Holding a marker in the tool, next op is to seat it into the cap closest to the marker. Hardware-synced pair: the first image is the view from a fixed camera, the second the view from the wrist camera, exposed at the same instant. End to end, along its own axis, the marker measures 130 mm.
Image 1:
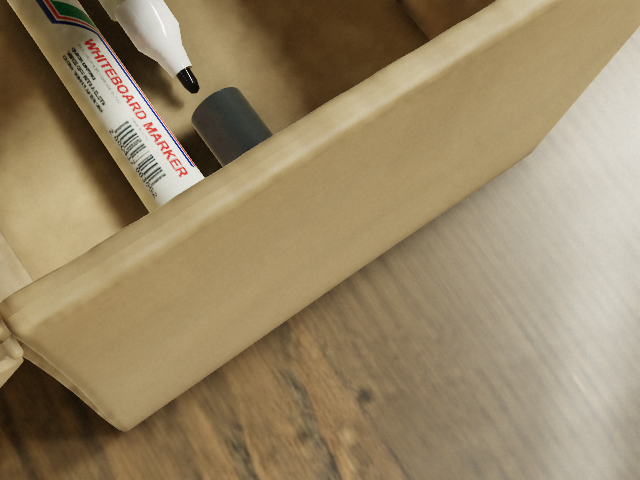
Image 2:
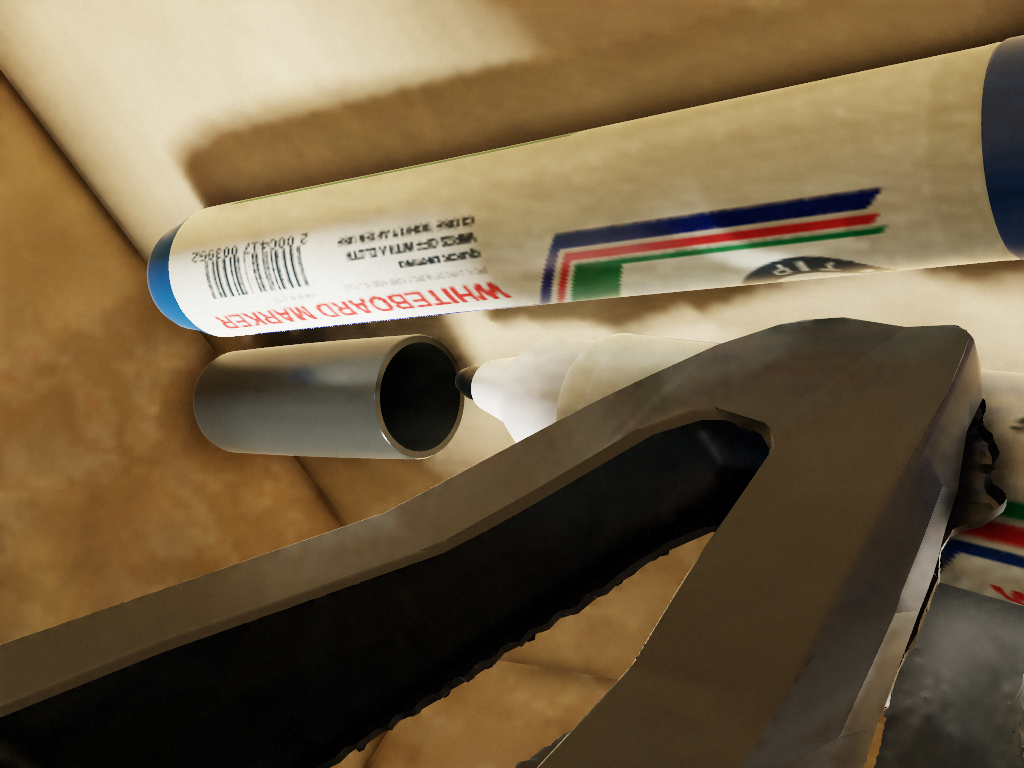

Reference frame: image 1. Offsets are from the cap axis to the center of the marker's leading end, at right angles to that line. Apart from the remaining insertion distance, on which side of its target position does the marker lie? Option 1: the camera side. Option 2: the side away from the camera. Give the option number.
2
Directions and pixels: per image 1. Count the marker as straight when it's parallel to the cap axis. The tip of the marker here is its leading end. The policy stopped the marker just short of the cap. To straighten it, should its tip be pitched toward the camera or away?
Its tip should be pitched toward the camera.
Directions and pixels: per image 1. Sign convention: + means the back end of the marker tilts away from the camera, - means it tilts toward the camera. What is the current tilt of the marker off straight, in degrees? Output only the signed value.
-15
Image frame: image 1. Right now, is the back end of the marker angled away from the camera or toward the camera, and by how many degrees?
Toward the camera, 15 degrees
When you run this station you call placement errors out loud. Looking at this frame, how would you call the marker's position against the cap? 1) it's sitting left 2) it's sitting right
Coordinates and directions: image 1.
1
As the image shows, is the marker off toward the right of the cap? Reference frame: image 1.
No
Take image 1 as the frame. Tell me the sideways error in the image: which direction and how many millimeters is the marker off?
Left, 2 mm
